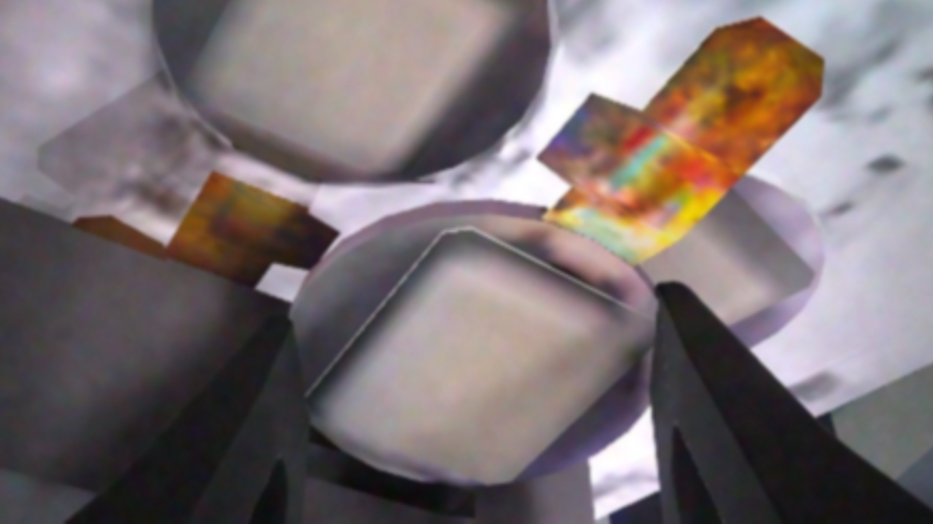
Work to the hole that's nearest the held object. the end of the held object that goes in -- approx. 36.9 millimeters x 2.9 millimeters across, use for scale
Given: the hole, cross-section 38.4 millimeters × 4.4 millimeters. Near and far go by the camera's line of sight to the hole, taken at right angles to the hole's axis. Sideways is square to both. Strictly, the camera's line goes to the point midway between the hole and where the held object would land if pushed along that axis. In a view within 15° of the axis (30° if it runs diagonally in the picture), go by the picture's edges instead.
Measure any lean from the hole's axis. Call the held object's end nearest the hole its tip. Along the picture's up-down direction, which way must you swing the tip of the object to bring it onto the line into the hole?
Upward
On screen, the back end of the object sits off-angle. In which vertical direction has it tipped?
Up
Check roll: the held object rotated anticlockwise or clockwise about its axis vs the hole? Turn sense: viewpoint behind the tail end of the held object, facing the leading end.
clockwise
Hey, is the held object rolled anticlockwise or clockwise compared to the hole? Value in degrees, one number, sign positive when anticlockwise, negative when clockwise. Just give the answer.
-4.6
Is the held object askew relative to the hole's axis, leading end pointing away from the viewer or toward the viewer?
toward
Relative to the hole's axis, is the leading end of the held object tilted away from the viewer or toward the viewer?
toward
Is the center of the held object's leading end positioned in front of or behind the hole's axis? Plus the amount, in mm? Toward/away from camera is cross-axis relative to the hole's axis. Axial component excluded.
0.4 mm behind
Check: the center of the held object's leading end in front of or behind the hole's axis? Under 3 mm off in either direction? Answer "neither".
neither
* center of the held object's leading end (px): (383, 462)
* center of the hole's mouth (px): (342, 469)
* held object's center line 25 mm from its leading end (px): (497, 337)
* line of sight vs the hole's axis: 38.7 degrees
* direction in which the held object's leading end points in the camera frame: [-0.55, 0.68, 0.48]
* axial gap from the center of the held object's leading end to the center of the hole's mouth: 5.9 mm
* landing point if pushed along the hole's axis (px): (359, 484)
